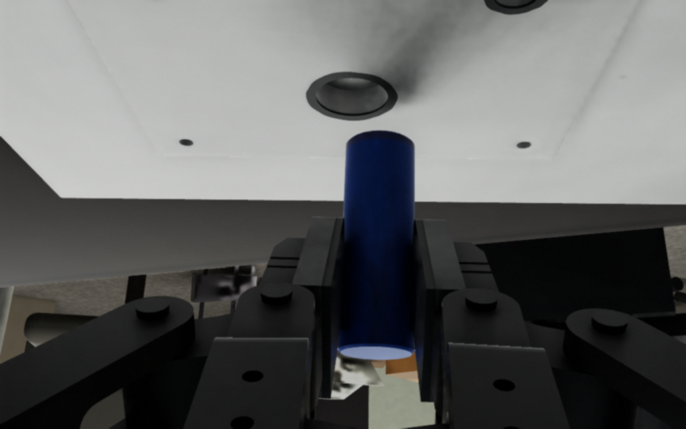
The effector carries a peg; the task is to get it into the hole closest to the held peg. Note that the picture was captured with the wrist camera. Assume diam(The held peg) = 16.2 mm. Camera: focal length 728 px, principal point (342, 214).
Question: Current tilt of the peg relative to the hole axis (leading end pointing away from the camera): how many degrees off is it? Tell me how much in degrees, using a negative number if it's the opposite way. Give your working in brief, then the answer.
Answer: Leading end at (380, 145)
30 mm back along its center line: (377, 267)
If it were straight, that would be at (379, 266)
The difference has a component of 0.8 px away from the camera
At about 1.41 px/mm, that's 0.8 / 1.41 = 0.6 mm
Its rear end leans asin(0.6 / 30) = 1° that way, so its leading end points towards the camera
Answer: -1

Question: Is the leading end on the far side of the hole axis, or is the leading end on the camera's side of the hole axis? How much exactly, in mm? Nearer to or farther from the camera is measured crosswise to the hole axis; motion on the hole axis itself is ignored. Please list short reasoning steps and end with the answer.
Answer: Leading end at (380, 145), hole at (351, 97)
Gap along the axis ≈ 10.8 mm
Pushed straight in, it lands at (380, 105)
Its miss has a component of 7.2 px away from the camera
Scale that way ≈ 2.18 px/mm
Offset = 7.2 / 2.18 = 3.3 mm
Answer: 3.3 mm to the far side

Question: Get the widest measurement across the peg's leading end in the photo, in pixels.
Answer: 69

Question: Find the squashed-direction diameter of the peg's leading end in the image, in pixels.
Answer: 31

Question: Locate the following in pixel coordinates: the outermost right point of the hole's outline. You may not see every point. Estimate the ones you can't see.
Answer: (388, 98)

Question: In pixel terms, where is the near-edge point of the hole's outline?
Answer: (351, 77)

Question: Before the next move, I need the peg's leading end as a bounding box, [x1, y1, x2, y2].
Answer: [346, 129, 414, 160]

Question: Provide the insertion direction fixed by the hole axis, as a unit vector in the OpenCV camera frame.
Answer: [0.03, -0.93, 0.38]

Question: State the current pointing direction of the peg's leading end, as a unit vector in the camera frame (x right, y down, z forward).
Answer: [0.04, -0.93, 0.36]

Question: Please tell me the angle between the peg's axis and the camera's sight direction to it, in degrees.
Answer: 63
